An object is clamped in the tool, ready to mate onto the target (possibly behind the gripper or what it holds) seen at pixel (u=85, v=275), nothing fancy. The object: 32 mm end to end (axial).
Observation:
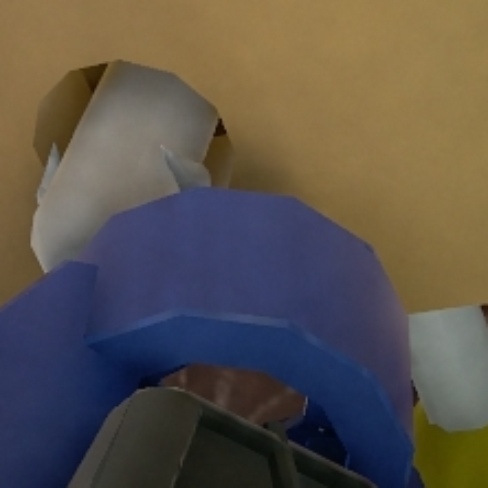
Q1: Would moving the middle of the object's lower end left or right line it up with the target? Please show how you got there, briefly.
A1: Leading end at (229, 326), target at (85, 275)
Gap along the axis ≈ 2.8 mm
Pushed straight on, it lands at (238, 298)
Its miss has a component of 150.8 px right
Scale that way ≈ 15.74 px/mm
Offset = 150.8 / 15.74 = 9.6 mm
So: Left

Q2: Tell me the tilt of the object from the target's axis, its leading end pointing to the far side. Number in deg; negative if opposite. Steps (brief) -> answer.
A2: If it were straight, the object would be seen about 42° from end-on
It's seen about 39° from end-on
Its tail end leans 42 - 39 = 3° to the near side, so its leading end points to the far side
So: 3

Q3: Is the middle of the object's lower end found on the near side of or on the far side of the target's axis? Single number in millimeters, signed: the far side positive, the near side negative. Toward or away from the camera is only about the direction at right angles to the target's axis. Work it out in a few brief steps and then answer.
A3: Leading end at (229, 326), target at (85, 275)
Gap along the axis ≈ 2.8 mm
Pushed straight on, it lands at (238, 298)
Its miss has a component of 31.9 px to the near side
Scale that way ≈ 11.82 px/mm
Offset = 31.9 / 11.82 = 2.7 mm
So: -2.7
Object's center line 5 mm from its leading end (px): (224, 379)
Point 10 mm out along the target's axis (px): (42, 378)
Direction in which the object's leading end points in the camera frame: [0.15, -0.52, 0.84]
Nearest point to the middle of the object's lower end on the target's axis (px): (74, 303)
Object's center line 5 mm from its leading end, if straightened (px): (213, 380)
